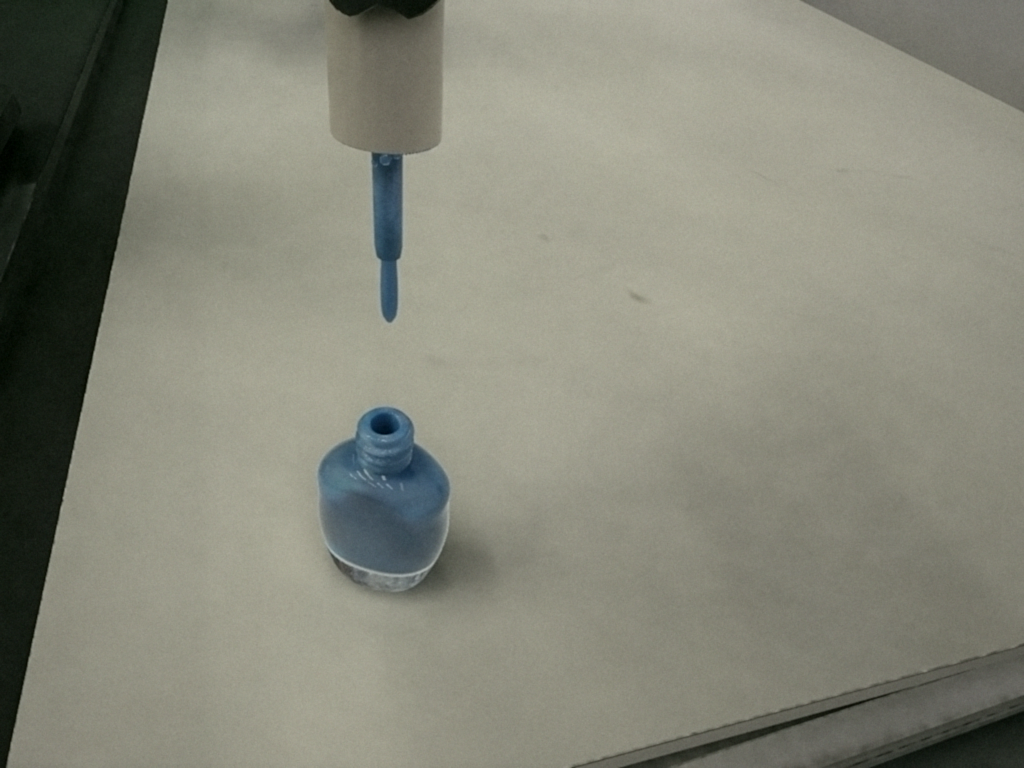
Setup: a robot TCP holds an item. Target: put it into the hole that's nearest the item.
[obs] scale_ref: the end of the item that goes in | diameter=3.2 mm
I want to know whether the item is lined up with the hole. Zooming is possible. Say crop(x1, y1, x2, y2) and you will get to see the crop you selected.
crop(230, 220, 560, 550)
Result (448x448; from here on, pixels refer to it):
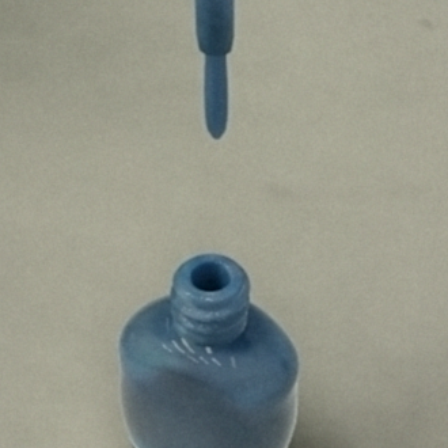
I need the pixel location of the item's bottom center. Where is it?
(216, 136)
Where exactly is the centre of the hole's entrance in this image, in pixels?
(210, 276)
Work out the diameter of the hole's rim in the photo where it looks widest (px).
39 px
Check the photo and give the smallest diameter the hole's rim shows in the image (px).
28 px
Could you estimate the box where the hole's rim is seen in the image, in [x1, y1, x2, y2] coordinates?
[190, 262, 230, 290]
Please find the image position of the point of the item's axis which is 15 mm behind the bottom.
(215, 37)
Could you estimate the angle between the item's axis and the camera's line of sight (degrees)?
55°
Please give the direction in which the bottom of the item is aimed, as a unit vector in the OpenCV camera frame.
[-0.11, 0.76, 0.64]
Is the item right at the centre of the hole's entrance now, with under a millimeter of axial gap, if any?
No
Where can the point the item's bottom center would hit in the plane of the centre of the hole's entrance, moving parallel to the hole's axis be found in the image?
(214, 284)
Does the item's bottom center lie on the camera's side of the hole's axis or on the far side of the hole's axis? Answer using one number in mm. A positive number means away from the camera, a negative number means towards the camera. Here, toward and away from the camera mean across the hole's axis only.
-1.8
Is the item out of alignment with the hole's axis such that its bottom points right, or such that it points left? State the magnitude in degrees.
Right, 1°
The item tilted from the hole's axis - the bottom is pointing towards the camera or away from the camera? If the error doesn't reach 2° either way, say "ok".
Towards
